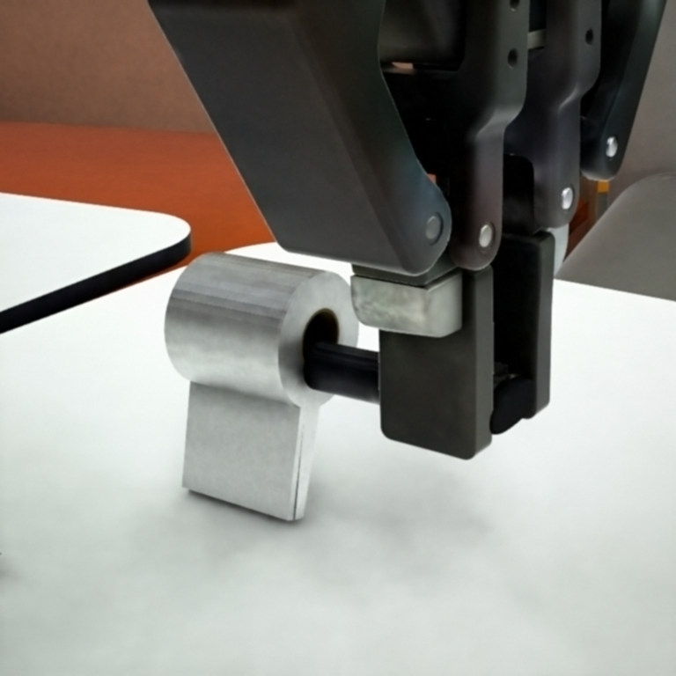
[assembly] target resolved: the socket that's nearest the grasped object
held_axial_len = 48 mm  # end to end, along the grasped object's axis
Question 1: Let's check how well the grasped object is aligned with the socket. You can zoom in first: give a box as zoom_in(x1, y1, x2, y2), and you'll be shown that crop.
zoom_in(200, 280, 410, 490)
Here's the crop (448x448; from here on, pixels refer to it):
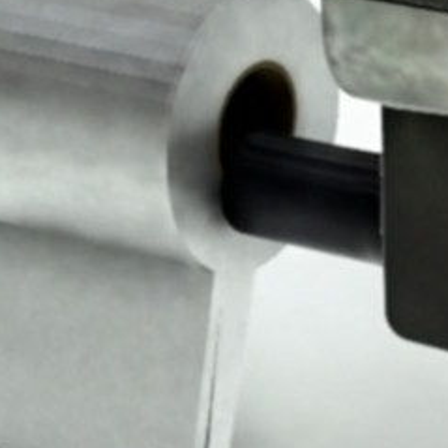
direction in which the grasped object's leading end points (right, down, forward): [-0.81, -0.16, 0.56]
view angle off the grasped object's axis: 55°
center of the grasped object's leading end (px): (250, 181)
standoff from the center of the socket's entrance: 0.2 mm
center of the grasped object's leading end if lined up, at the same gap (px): (258, 130)
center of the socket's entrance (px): (256, 129)
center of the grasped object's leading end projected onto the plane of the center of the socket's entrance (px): (248, 180)
